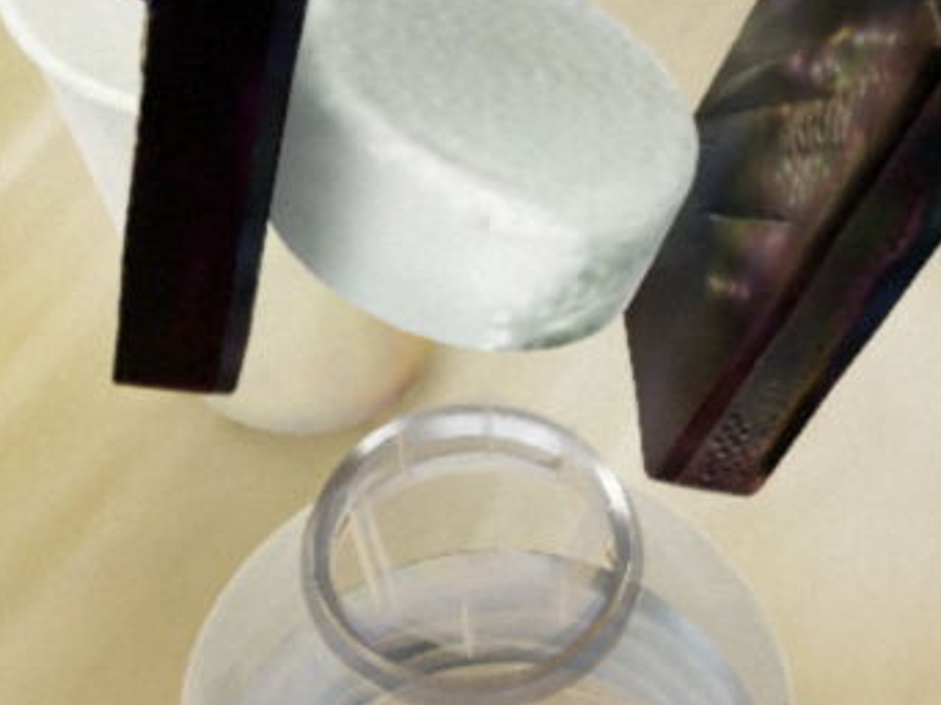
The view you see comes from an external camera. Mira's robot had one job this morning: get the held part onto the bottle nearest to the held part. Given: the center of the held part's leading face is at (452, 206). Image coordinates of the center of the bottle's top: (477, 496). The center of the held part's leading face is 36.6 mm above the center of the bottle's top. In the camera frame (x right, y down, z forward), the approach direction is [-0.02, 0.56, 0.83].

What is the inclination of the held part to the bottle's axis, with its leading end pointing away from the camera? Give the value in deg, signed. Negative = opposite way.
-8

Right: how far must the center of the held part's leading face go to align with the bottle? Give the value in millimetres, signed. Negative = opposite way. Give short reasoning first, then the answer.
Leading end at (452, 206), bottle at (477, 496)
Gap along the axis ≈ 36.6 mm
Pushed straight on, it lands at (473, 514)
Its miss has a component of 5.5 px left
Scale that way ≈ 12.37 px/mm
Offset = 5.5 / 12.37 = 0.4 mm
So: 0.4

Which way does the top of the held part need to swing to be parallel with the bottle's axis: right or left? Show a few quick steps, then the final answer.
Leading end at (452, 206)
10 mm back along its center line: (497, 80)
If it were straight, that would be at (445, 91)
The difference has a component of 52.6 px right
At about 16.7 px/mm, that's 52.6 / 16.7 = 3.1 mm
Its top leans asin(3.1 / 10) = 18° that way, so its leading end points left
So: Left

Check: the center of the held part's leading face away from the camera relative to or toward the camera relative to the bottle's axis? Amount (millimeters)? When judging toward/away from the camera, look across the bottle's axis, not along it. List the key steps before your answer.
Leading end at (452, 206), bottle at (477, 496)
Gap along the axis ≈ 36.6 mm
Pushed straight on, it lands at (473, 514)
Its miss has a component of 18.3 px toward the camera
Scale that way ≈ 10.35 px/mm
Offset = 18.3 / 10.35 = 1.8 mm
So: Toward, 1.8 mm

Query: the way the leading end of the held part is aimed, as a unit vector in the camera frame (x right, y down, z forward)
[-0.32, 0.66, 0.68]

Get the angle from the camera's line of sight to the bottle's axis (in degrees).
33 degrees

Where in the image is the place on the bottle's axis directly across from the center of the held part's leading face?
(458, 185)
